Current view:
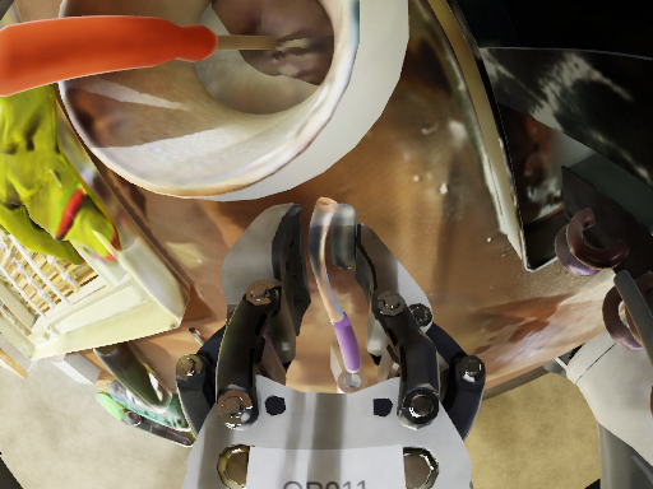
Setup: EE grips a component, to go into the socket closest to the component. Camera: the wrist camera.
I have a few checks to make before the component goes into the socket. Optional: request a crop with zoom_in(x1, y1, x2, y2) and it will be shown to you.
zoom_in(280, 320, 410, 450)
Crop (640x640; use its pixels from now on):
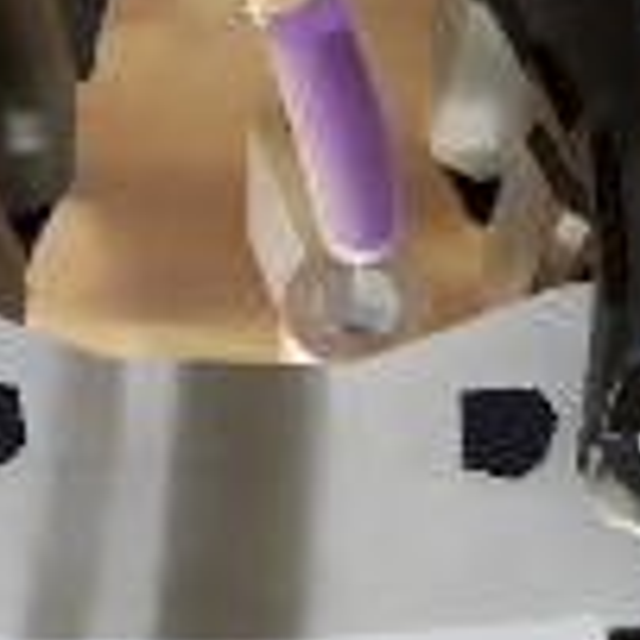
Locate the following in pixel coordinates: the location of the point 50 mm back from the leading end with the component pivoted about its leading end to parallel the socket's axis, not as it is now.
[381, 39]
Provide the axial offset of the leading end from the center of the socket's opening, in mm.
21.5 mm
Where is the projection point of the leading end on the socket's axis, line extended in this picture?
[364, 243]
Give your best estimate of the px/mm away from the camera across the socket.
5.3
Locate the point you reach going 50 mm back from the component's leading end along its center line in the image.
[325, 50]
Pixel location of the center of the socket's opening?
[356, 303]
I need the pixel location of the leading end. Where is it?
[360, 229]
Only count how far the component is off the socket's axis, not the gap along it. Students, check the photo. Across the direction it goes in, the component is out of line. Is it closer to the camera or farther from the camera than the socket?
Farther
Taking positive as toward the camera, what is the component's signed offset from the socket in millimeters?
-2.5 mm
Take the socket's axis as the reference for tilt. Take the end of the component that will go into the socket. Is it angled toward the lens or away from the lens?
Away from the lens
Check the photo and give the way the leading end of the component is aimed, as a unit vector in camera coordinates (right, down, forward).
[0.16, 0.77, 0.61]
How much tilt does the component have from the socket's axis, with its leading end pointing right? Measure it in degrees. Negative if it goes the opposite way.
+8
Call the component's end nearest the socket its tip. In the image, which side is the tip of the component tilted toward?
Right
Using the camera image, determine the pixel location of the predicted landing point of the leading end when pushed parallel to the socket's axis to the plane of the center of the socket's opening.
[352, 290]
